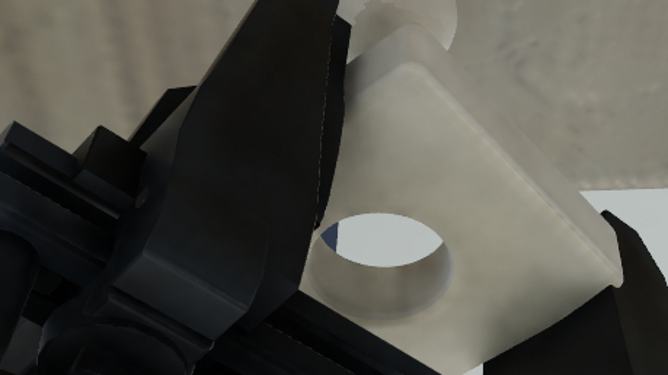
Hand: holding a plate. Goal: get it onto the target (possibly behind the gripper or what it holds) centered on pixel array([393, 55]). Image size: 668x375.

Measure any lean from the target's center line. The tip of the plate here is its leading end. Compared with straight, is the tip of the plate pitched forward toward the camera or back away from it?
The tip is pitched back away from the camera.

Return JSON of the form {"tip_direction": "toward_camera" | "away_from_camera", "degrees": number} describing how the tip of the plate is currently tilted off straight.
{"tip_direction": "away_from_camera", "degrees": 5}

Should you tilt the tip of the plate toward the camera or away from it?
toward

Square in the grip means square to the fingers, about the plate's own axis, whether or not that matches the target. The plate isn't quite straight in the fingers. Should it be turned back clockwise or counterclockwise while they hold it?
It should be turned back counterclockwise, 9 degrees.

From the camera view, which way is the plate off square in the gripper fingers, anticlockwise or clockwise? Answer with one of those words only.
clockwise

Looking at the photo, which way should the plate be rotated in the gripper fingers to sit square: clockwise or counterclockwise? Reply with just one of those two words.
counterclockwise
